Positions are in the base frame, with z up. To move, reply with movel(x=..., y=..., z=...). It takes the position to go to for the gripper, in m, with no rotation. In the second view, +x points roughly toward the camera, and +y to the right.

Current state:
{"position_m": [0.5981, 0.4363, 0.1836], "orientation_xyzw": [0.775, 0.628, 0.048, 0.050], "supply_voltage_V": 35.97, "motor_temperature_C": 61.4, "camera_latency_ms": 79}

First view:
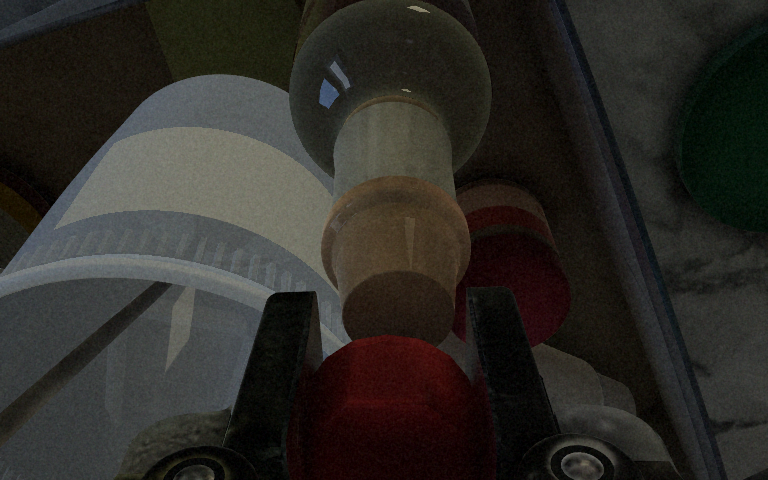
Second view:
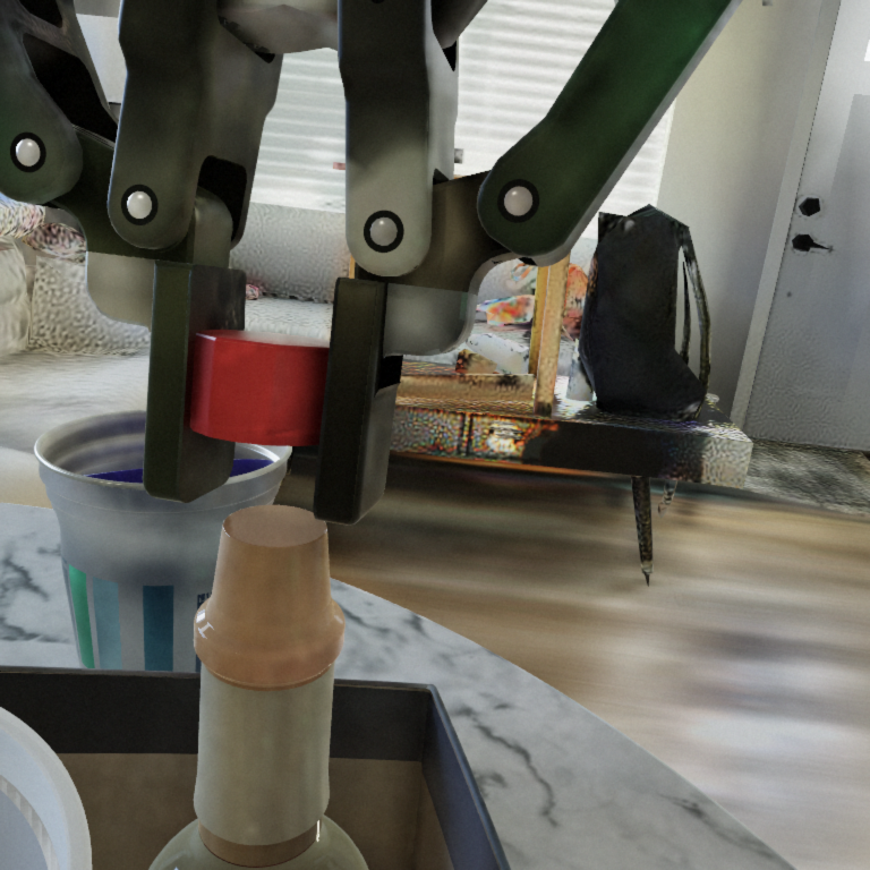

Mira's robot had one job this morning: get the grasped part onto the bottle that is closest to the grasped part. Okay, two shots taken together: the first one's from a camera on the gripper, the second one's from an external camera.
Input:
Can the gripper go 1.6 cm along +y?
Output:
movel(x=0.5981, y=0.4523, z=0.1836)

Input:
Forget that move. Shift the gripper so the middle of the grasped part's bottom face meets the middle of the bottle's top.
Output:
movel(x=0.5959, y=0.4384, z=0.1663)
